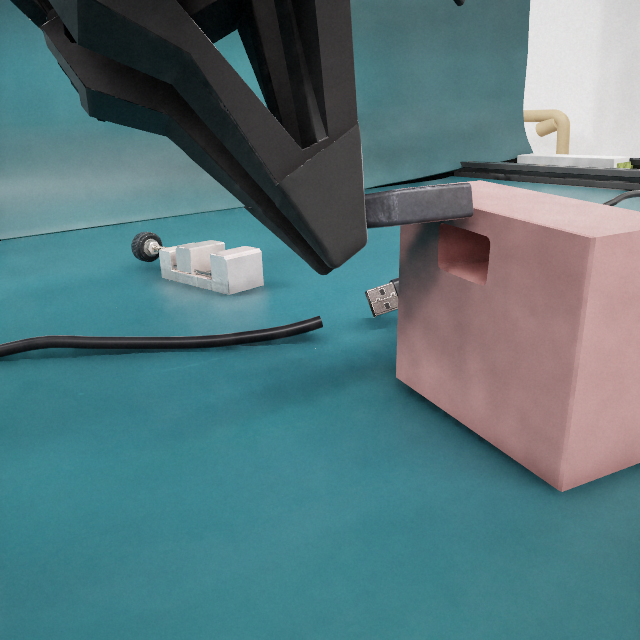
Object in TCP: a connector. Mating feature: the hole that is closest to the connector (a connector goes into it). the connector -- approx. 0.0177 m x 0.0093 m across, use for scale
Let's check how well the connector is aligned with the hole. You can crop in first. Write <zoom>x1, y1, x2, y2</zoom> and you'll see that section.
<zoom>250, 10, 540, 300</zoom>
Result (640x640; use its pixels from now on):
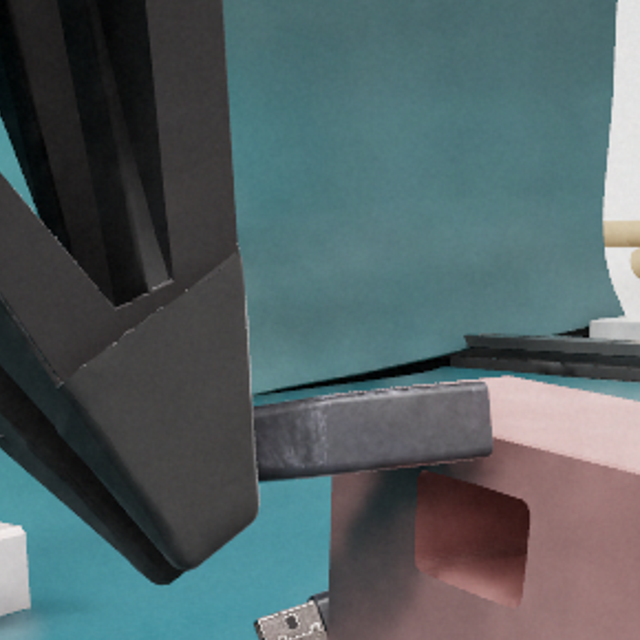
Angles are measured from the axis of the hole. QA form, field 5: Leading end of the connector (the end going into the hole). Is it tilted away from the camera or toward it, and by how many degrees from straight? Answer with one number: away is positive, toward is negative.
-3°
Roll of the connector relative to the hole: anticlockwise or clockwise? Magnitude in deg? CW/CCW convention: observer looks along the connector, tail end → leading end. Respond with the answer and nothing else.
anticlockwise, 14 deg
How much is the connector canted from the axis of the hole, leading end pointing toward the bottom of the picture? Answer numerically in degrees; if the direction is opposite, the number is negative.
1
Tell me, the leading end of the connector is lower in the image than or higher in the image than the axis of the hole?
higher
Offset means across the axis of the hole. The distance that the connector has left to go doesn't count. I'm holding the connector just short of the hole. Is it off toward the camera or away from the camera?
It's off toward the camera.
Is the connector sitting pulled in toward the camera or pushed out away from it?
Pulled in toward the camera, 1.3 mm.
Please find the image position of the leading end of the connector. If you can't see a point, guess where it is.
(452, 424)
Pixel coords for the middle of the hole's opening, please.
(468, 537)
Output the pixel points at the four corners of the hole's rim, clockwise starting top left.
(418, 466), (531, 501), (522, 613), (413, 569)
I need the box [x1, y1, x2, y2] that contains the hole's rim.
[413, 466, 531, 613]
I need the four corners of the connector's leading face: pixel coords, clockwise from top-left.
(411, 393), (491, 377), (498, 456), (417, 466)
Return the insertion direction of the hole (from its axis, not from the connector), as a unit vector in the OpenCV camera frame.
[0.89, -0.17, 0.42]
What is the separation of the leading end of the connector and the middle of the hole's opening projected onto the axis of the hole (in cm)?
0.14 cm
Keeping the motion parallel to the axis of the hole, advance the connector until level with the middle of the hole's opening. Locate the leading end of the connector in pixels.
(462, 423)
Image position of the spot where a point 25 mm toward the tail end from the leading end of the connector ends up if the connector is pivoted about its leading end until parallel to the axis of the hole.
(279, 444)
